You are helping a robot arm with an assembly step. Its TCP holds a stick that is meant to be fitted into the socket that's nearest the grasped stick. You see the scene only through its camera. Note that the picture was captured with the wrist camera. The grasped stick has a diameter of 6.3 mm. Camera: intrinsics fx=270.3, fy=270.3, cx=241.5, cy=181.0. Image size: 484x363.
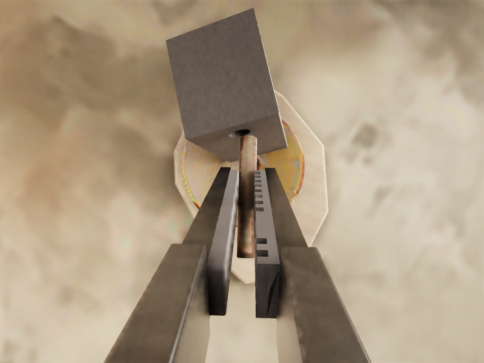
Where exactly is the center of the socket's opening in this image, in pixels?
(239, 133)
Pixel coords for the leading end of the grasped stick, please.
(248, 138)
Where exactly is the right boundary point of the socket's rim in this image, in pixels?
(250, 130)
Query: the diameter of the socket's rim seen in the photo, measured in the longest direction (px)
22
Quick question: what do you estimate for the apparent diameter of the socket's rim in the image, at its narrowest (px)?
6
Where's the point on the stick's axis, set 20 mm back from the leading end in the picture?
(247, 190)
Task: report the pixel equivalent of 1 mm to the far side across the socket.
0.7
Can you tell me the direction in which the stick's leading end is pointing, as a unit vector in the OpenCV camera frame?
[0.02, -0.97, 0.25]
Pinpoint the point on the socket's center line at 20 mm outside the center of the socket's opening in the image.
(250, 183)
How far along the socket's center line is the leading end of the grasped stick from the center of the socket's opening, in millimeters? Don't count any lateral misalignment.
3.4 mm
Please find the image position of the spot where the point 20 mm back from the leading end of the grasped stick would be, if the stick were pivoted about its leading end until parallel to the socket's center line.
(260, 190)
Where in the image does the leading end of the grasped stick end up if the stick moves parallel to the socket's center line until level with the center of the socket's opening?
(246, 129)
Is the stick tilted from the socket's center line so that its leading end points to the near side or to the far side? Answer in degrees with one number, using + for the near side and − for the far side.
-9
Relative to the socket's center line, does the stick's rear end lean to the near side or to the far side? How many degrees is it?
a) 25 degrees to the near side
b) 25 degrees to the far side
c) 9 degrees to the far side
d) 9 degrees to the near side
d
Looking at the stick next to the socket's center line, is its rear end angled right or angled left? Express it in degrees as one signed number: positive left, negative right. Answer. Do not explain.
+13
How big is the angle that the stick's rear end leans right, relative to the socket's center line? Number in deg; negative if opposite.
-13
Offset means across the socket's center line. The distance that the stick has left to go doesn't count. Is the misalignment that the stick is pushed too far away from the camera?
No
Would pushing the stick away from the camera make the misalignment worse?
No
